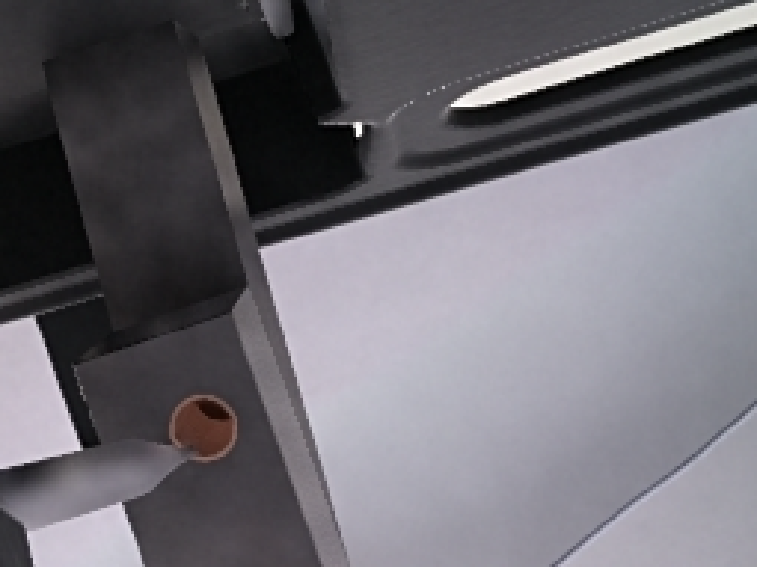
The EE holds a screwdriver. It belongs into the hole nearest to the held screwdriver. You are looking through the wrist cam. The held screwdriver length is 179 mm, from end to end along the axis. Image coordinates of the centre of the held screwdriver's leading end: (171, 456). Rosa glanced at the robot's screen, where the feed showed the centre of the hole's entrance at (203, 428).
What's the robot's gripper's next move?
Tilt the screwdriver's tail end 10.7° to the right and 3.9° toward the bottom of the picture, pivoting on its leading end. Shift the screwdriver 2.5 mm to the right and 1.9 mm toward the top of the picture. Then guide it straight in.
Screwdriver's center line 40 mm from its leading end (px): (26, 498)
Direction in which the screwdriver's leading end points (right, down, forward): [0.39, 0.01, 0.92]

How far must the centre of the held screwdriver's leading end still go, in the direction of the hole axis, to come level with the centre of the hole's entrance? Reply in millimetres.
Hard to tell from nearly end-on: about 0 to 18 mm. A look from the side would help.
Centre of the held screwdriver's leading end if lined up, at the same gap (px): (198, 437)
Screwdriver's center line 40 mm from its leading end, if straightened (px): (124, 541)
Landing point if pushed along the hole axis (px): (177, 447)
